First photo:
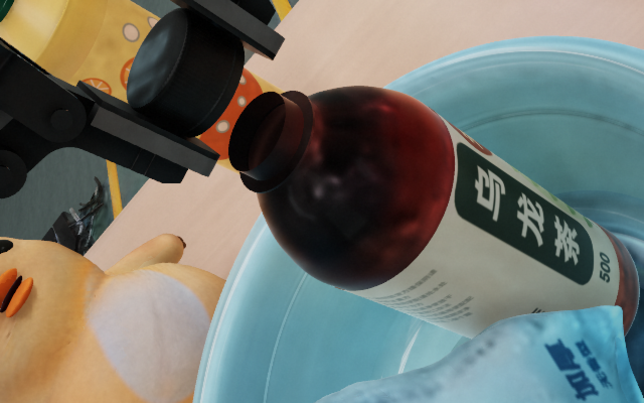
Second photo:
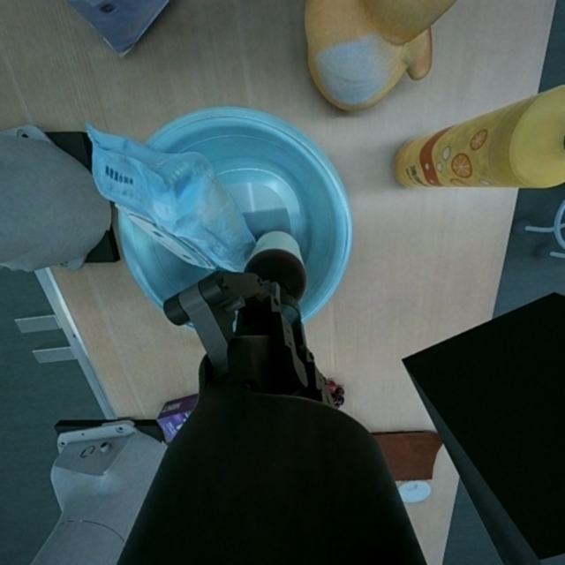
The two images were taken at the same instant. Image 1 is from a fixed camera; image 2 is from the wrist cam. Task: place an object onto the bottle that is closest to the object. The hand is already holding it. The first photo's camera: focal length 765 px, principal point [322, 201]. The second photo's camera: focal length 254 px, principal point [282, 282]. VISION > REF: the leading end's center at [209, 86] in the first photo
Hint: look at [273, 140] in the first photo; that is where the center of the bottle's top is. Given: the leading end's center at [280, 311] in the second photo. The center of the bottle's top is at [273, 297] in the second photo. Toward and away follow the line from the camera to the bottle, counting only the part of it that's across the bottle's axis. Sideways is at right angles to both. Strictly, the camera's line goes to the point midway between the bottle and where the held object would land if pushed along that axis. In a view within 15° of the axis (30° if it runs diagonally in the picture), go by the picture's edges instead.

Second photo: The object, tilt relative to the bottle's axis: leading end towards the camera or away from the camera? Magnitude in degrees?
1° away
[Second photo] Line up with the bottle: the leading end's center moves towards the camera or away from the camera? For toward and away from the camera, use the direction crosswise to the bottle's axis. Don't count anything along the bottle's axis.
towards
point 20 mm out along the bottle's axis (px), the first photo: [219, 112]
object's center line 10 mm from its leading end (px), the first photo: [179, 70]
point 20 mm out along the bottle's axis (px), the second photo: [272, 307]
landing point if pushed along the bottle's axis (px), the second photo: [280, 298]
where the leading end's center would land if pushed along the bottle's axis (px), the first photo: [274, 121]
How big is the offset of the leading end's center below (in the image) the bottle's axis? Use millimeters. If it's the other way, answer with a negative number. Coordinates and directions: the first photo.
-4.9
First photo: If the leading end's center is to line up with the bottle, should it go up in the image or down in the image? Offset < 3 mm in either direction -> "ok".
down
